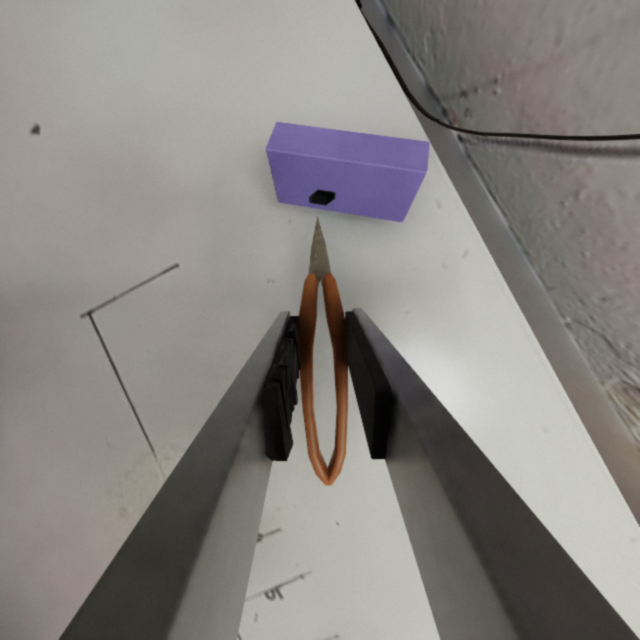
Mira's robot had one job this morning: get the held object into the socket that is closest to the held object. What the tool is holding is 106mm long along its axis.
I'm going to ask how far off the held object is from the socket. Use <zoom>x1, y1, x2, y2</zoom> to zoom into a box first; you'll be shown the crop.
<zoom>250, 160, 360, 270</zoom>
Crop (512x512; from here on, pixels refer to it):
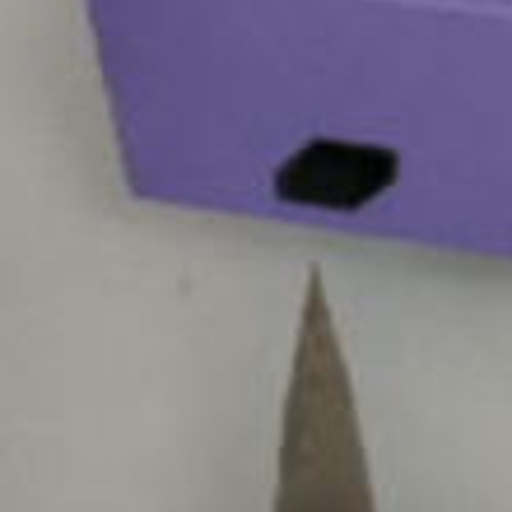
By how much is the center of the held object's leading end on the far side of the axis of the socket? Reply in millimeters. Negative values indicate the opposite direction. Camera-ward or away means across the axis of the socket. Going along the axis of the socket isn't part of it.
-1.6
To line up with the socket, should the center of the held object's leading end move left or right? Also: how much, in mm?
0.2 mm left
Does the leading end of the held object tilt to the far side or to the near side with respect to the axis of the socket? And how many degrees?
8 degrees to the near side
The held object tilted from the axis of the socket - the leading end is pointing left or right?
left
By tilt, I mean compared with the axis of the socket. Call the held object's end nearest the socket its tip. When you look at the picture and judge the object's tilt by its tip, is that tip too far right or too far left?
The tip is too far left.
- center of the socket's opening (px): (334, 176)
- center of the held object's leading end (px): (313, 264)
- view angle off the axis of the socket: 44 degrees
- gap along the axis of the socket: 12.5 mm
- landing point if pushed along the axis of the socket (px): (340, 163)
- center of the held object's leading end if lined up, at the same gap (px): (307, 275)
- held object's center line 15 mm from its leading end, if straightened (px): (277, 396)
